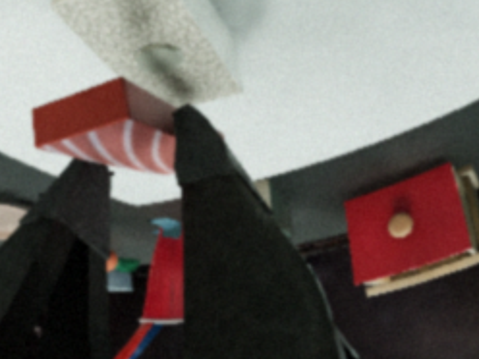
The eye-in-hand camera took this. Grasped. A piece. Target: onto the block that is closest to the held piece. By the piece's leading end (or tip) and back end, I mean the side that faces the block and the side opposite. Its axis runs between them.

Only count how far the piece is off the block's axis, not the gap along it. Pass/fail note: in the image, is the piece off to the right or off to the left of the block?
Off to the left
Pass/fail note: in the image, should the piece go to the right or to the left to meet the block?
To the right
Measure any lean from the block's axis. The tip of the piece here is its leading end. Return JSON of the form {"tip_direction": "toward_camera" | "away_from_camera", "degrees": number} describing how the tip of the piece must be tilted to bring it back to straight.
{"tip_direction": "away_from_camera", "degrees": 9.0}
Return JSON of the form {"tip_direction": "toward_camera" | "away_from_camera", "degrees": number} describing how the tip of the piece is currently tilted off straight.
{"tip_direction": "toward_camera", "degrees": 9.0}
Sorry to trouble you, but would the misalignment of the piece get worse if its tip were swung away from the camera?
No
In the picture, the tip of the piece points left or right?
left
